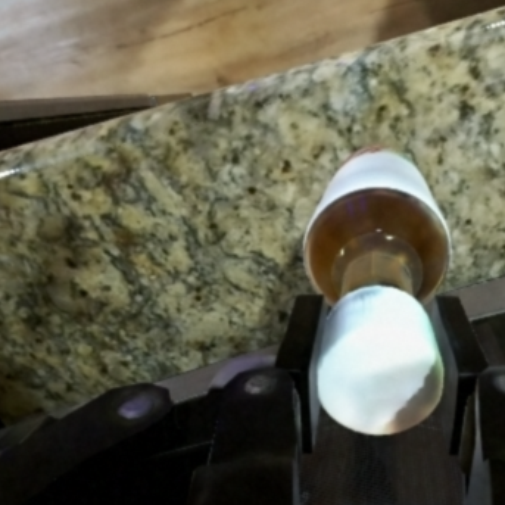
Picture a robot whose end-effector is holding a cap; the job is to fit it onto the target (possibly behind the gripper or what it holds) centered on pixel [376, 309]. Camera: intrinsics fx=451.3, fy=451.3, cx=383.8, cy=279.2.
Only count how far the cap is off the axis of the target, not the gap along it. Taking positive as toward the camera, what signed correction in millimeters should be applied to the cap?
-3.3 mm
